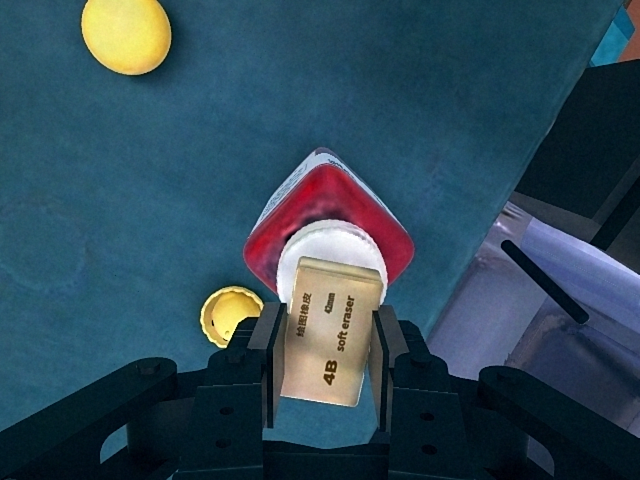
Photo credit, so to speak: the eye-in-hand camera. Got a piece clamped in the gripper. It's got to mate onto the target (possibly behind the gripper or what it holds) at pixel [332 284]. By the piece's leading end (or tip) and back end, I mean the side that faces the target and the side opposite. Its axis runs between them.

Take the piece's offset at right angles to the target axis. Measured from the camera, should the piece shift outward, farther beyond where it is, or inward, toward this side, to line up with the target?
Inward
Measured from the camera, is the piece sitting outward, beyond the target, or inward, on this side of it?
Outward
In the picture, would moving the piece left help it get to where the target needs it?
No
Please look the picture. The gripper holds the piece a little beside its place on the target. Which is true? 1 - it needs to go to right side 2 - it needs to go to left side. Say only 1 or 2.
1
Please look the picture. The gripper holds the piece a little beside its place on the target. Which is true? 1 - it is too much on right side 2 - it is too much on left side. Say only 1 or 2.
2
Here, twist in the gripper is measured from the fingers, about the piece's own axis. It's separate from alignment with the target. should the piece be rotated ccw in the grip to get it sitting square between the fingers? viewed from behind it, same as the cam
yes
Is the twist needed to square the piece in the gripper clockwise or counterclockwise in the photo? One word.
counterclockwise
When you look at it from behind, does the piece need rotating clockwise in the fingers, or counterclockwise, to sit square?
counterclockwise
